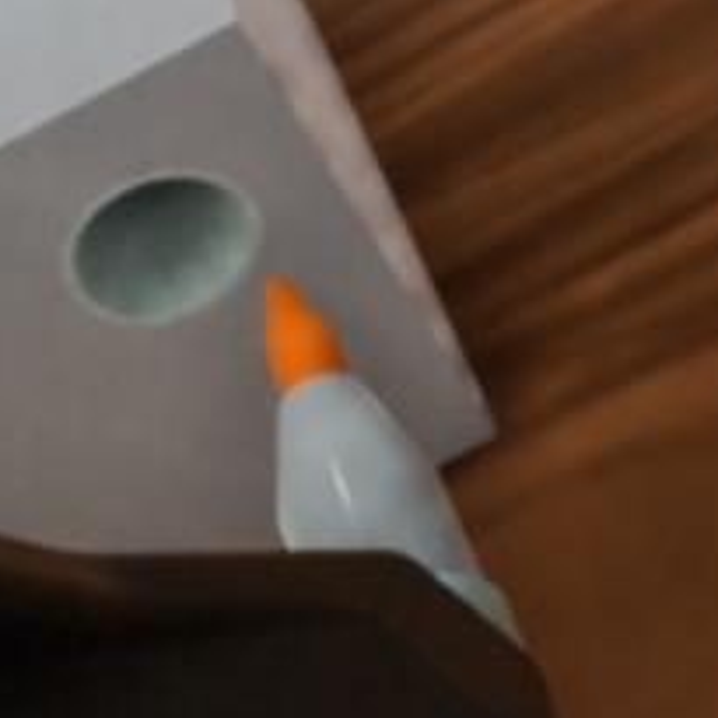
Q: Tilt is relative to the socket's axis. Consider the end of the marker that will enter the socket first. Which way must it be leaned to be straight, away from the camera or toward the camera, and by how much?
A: Away from the camera, 12°
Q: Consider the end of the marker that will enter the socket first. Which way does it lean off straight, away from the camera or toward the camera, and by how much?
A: Toward the camera, 12°
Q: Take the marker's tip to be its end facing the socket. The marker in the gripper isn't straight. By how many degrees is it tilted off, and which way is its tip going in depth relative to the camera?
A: 12°, tip toward the camera
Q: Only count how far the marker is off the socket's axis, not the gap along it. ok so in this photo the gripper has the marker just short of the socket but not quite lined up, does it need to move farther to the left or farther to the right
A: farther to the left
